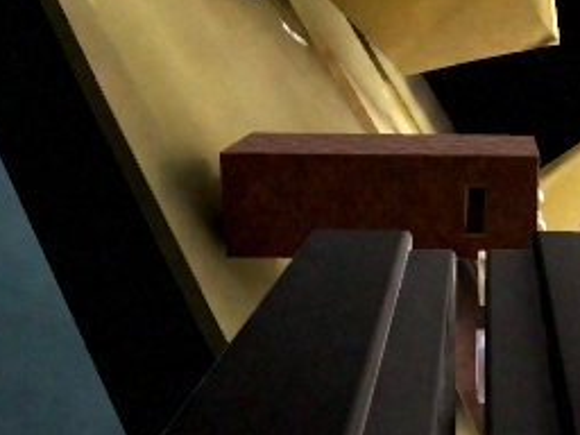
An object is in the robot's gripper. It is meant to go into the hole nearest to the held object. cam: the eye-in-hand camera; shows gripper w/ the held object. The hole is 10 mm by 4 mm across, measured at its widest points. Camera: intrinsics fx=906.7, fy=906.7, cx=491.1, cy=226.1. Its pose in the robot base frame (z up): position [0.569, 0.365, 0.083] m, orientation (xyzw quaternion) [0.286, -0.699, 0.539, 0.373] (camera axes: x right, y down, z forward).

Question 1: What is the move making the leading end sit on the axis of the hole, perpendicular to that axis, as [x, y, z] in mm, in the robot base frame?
[-0.3, 0.0, -2.6]
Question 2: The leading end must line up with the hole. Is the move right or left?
left
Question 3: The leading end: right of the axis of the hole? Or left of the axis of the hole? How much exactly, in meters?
0.0020 m right
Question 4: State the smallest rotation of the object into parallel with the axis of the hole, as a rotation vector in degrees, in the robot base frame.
[-1, 0, 0]
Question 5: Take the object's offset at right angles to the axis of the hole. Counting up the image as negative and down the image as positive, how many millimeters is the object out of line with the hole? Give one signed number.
-1.7 mm
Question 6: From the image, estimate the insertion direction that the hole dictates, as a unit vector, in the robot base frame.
[0.00, -1.00, 0.00]
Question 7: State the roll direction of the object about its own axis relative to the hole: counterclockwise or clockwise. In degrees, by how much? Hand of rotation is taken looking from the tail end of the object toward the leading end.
0.6° counterclockwise
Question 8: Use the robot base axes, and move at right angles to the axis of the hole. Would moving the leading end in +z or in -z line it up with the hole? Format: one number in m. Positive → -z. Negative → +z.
0.0026
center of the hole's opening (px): (474, 210)
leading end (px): (482, 271)
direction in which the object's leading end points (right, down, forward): [-0.02, -0.25, 0.97]
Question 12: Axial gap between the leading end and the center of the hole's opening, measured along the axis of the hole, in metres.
Unclear when looking along the axis: roughly 0.0400 to 0.0600 m. A look from the side would help.
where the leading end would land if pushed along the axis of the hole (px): (483, 202)
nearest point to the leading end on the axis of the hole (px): (469, 281)
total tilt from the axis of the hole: 1.1°
